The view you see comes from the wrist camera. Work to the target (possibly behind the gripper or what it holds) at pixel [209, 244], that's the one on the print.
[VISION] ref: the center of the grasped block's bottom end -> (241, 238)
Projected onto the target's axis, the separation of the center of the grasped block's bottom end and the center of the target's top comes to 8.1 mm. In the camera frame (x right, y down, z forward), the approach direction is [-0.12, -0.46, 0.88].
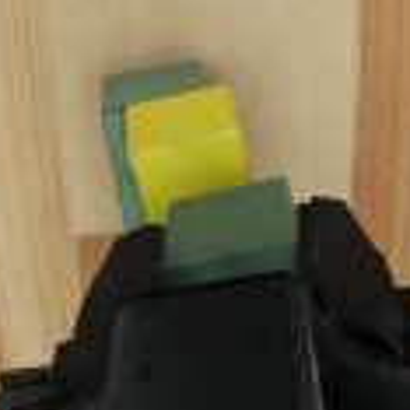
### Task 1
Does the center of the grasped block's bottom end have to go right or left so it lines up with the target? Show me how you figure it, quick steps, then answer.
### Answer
Leading end at (241, 238), target at (209, 244)
Gap along the axis ≈ 8.1 mm
Pushed straight on, it lands at (237, 222)
Its miss has a component of 31.7 px right
Scale that way ≈ 4.0 px/mm
Offset = 31.7 / 4.0 = 7.9 mm
Answer: Left
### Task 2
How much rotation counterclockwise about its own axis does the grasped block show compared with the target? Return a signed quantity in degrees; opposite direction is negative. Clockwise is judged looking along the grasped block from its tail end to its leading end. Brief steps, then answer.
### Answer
Across its leading end, its midline runs from (183, 251) to (300, 225)
Matched to the target, that would run from (182, 248) to (301, 228)
So it's rolled about 3° counterclockwise
Answer: +3
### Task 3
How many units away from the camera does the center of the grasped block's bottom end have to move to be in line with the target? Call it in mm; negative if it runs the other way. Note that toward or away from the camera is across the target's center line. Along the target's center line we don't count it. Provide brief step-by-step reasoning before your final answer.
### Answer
Leading end at (241, 238), target at (209, 244)
Gap along the axis ≈ 8.1 mm
Pushed straight on, it lands at (237, 222)
Its miss has a component of 15.8 px towards the camera
Scale that way ≈ 3.42 px/mm
Offset = 15.8 / 3.42 = 4.6 mm
Answer: +4.6
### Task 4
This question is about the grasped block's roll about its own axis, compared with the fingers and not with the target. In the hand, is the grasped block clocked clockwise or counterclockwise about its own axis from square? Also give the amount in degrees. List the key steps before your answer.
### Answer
Across its leading end, its midline runs from (183, 251) to (300, 225)
Square in the fingers, that would run from (182, 248) to (301, 228)
So it's rolled about 4° counterclockwise
Answer: 4° counterclockwise
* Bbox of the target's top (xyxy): [125, 125, 283, 347]
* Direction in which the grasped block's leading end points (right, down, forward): [-0.01, -0.47, 0.88]
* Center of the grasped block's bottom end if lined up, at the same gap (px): (212, 261)
